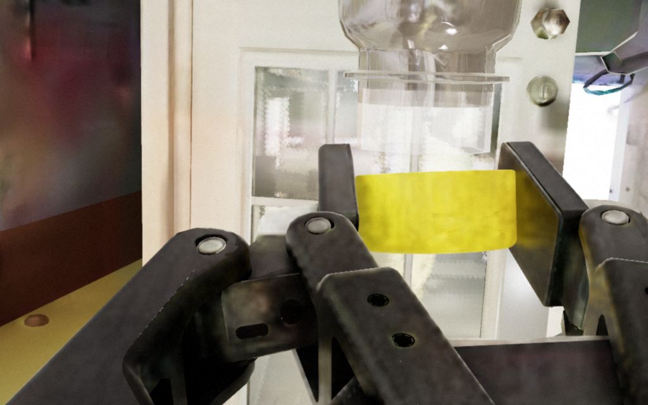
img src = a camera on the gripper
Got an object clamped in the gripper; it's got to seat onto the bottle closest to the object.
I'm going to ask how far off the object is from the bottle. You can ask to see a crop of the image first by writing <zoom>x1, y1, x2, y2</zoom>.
<zoom>290, 30, 610, 350</zoom>
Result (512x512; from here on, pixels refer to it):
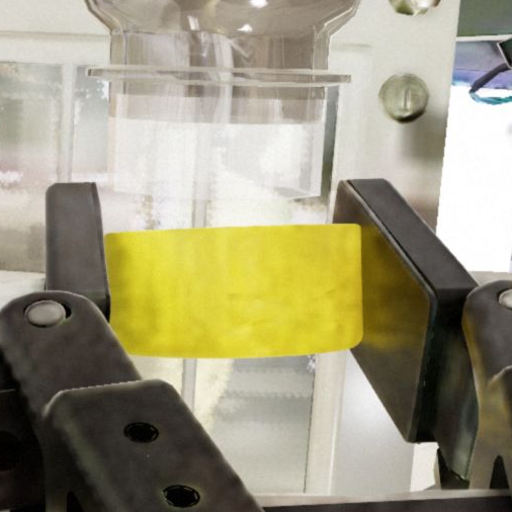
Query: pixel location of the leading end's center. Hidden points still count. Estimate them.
[230, 229]
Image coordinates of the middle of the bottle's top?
[210, 190]
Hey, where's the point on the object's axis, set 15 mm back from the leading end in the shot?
[233, 339]
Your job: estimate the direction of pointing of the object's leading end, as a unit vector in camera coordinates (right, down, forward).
[-0.03, -1.00, -0.02]
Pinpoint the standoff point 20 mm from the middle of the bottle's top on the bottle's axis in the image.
[201, 334]
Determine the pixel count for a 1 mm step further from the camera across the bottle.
0.7
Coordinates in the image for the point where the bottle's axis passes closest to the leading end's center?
[208, 228]
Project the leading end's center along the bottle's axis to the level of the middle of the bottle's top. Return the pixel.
[232, 191]
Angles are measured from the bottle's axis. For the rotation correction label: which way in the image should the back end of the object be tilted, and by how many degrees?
Left, 5°
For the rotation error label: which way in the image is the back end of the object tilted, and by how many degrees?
Right, 5°
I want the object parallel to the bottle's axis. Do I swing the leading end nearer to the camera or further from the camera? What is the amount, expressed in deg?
Nearer, 8°
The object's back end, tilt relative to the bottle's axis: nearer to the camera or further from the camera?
Nearer
